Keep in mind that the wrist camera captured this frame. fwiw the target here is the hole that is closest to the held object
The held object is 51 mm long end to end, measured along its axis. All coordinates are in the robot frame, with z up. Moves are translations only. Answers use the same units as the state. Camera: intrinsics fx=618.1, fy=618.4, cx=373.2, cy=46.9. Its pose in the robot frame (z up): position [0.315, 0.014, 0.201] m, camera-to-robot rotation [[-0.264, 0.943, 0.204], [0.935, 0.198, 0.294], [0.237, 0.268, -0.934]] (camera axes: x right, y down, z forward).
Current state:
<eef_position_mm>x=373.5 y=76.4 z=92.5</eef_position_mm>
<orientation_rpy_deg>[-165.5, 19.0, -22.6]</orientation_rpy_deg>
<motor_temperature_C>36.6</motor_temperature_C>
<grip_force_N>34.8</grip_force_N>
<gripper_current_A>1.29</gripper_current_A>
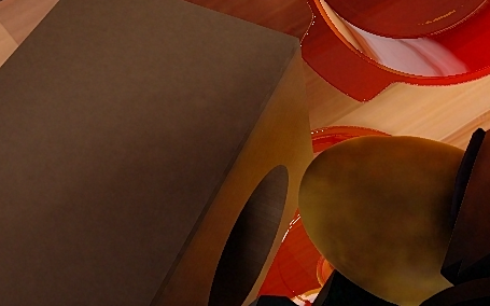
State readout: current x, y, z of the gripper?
x=373.5 y=76.4 z=92.5
